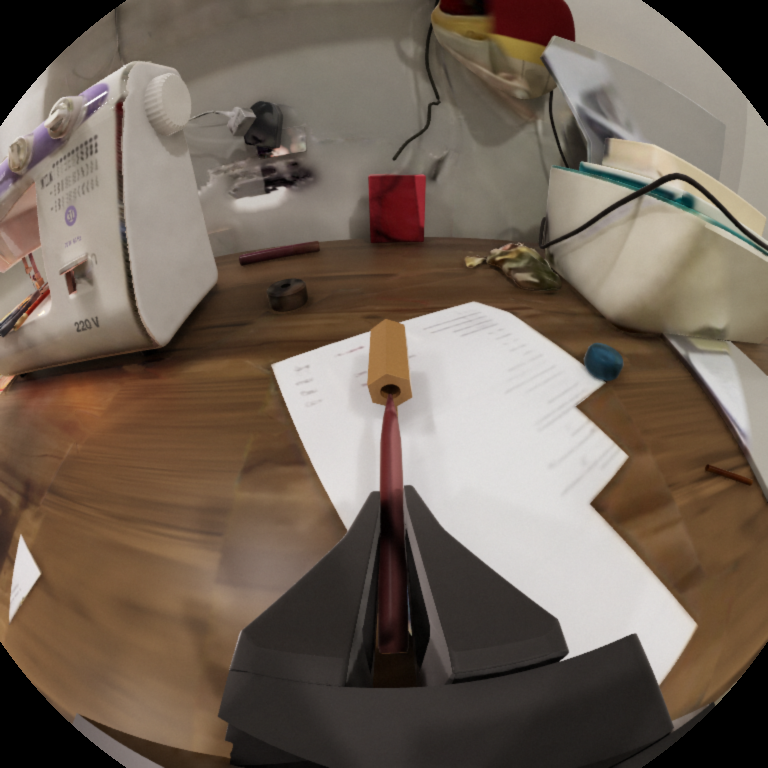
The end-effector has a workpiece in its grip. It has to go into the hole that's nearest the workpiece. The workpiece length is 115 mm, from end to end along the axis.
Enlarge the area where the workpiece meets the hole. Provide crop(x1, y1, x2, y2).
crop(360, 350, 460, 450)
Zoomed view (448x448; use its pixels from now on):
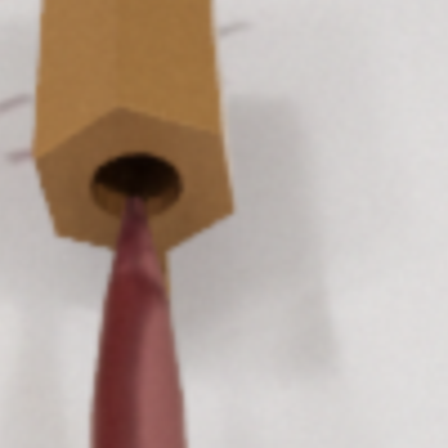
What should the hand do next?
It's lined up and straight, so push it straight in.
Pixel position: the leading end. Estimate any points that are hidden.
(134, 198)
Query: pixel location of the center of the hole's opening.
(136, 187)
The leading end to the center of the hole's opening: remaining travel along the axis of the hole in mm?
2.2 mm
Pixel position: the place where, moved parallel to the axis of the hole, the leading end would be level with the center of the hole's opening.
(133, 185)
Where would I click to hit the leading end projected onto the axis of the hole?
(136, 200)
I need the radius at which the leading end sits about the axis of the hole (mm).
0.4 mm
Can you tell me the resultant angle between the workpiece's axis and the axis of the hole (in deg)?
0.3 deg
